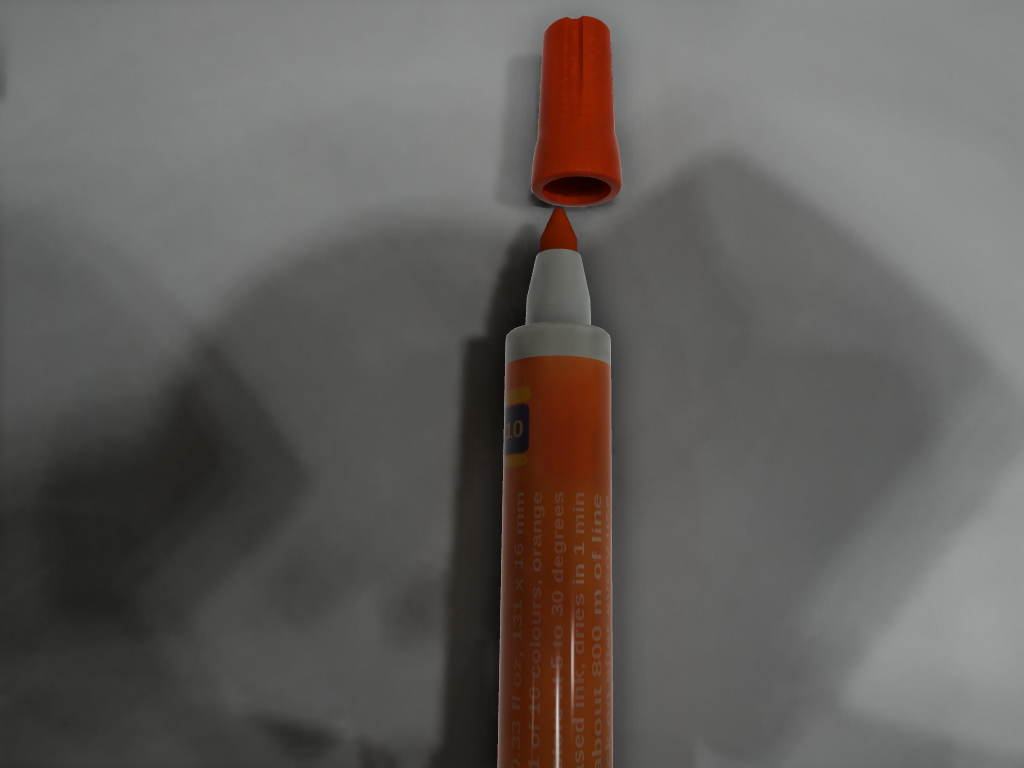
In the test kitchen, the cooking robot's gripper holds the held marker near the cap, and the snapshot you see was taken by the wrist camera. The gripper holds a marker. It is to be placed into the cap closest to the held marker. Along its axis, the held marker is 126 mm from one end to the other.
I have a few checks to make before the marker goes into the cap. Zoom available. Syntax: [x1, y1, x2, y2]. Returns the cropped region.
[380, 100, 660, 380]
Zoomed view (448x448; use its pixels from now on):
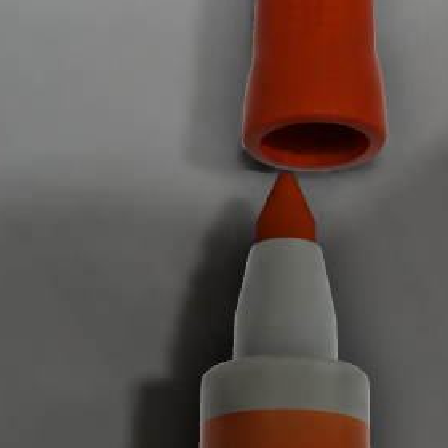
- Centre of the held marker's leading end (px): (286, 172)
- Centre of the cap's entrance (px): (314, 145)
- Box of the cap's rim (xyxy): [259, 122, 369, 166]
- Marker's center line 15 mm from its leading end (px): (285, 312)
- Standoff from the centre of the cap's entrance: 2.9 mm
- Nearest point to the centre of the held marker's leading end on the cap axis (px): (314, 172)
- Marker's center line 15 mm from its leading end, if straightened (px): (285, 315)
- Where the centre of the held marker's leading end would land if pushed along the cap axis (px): (286, 145)

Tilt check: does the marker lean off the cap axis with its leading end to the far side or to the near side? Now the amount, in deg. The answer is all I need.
3° to the far side

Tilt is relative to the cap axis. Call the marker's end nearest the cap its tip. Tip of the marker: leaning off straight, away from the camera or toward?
Away
